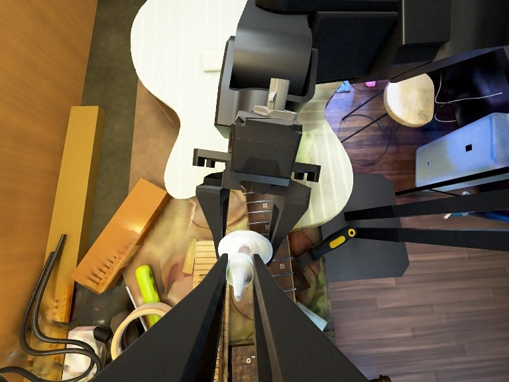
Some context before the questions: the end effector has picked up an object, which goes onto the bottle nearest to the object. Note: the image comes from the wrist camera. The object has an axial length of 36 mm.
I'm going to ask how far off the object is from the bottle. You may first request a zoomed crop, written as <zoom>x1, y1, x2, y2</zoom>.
<zoom>190, 220, 290, 320</zoom>
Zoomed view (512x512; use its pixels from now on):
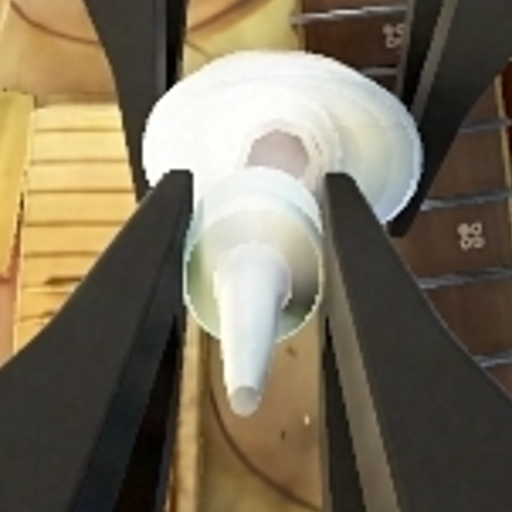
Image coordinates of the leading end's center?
[256, 236]
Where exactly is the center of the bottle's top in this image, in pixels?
[278, 163]
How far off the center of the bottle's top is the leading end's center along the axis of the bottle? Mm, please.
Can't tell exactly from nearly end-on: probably 12 to 27 mm. A look from the side would settle it.
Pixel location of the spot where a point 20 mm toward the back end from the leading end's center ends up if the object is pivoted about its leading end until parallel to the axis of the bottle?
[250, 281]
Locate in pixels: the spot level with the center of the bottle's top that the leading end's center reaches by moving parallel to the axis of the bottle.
[260, 207]
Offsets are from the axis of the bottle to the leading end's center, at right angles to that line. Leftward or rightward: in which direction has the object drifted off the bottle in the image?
Leftward
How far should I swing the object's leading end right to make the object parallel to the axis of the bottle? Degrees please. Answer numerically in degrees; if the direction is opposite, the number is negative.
0
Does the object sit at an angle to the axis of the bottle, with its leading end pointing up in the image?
yes
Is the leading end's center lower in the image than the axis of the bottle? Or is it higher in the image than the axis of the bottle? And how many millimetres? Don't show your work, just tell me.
6.0 mm lower
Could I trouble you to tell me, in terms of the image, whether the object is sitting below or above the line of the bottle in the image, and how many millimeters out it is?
Below, 6.0 mm
